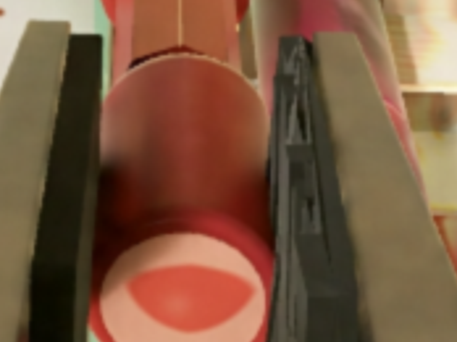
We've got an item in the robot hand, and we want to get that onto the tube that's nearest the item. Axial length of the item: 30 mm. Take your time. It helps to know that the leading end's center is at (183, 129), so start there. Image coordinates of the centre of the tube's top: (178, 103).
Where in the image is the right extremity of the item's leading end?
(270, 128)

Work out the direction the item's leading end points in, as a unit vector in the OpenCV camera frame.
[0.06, -0.44, 0.90]

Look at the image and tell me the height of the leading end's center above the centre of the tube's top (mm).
1.2 mm

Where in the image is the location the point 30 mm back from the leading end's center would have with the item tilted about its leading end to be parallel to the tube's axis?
(187, 305)

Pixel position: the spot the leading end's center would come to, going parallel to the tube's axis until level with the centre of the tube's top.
(183, 123)
